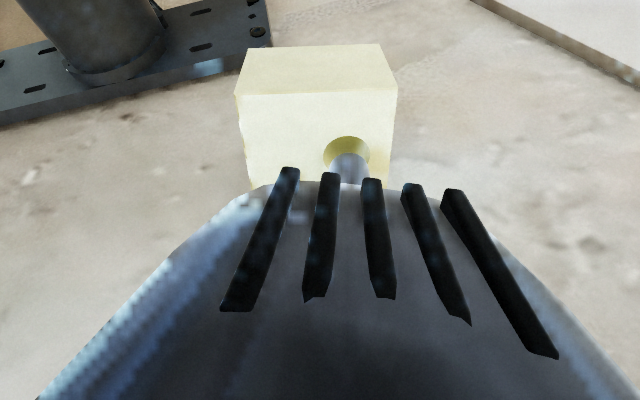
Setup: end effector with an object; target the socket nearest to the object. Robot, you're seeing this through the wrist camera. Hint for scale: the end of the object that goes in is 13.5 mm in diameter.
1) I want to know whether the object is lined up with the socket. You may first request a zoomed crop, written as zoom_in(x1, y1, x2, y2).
zoom_in(210, 70, 440, 300)
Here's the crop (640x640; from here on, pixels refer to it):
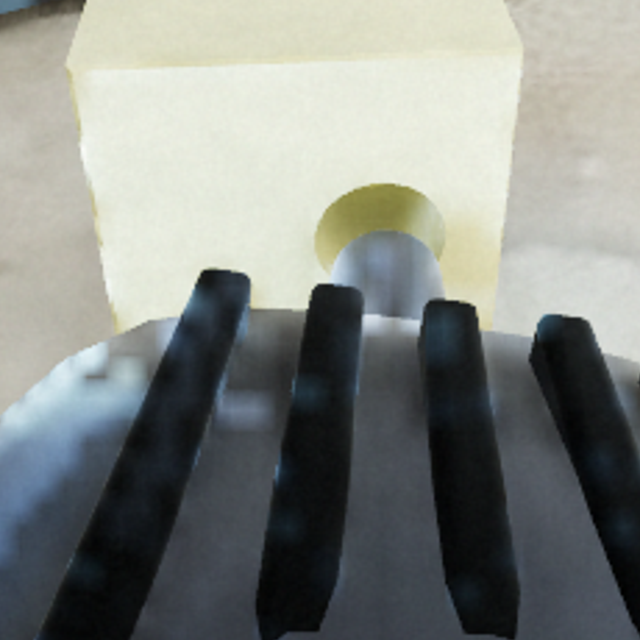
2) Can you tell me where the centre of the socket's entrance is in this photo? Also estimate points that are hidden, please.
[380, 240]
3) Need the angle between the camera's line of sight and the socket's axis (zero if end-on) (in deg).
35°
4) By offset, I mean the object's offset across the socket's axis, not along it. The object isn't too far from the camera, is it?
No, it isn't.
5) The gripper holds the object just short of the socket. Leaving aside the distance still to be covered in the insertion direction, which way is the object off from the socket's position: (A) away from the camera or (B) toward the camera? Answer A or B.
B
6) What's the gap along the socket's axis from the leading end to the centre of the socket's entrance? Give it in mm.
9.7 mm
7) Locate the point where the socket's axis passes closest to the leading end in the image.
[387, 290]
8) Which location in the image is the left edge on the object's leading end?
[331, 285]
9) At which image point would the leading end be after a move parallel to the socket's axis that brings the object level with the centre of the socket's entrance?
[378, 228]
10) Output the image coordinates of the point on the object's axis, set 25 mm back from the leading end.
[382, 390]
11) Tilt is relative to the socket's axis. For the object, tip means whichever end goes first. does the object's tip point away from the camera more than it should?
yes
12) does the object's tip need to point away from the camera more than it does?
no
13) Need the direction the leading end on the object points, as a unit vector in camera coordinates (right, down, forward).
[0.08, -0.45, 0.89]
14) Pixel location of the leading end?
[386, 278]
